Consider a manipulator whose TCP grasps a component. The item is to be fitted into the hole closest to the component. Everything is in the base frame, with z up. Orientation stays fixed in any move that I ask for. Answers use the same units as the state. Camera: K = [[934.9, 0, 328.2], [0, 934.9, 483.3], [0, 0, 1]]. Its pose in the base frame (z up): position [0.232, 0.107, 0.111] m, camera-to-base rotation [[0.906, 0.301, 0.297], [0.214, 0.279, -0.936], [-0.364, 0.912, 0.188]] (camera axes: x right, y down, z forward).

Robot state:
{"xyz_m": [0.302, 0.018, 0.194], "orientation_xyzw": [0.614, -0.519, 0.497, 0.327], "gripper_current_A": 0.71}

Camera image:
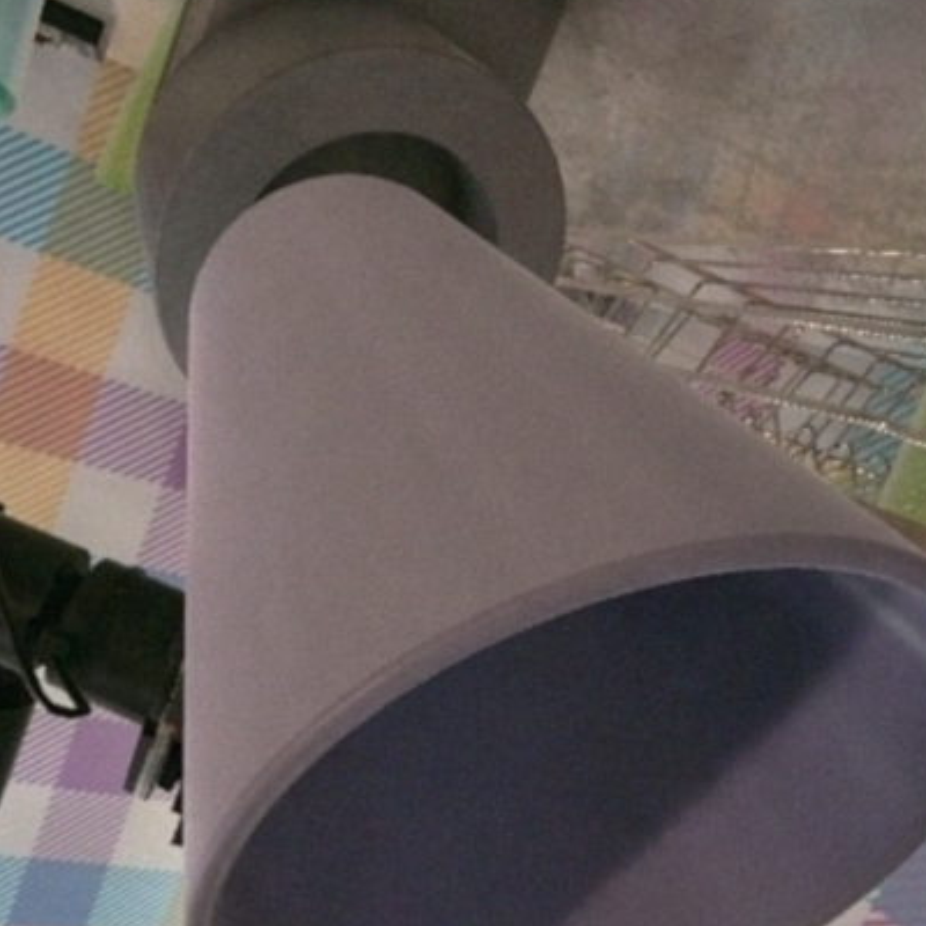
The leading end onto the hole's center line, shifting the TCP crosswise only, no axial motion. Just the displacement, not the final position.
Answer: [0.018, -0.003, -0.001]
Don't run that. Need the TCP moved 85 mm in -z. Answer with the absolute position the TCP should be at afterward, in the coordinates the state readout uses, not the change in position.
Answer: [0.302, 0.018, 0.109]
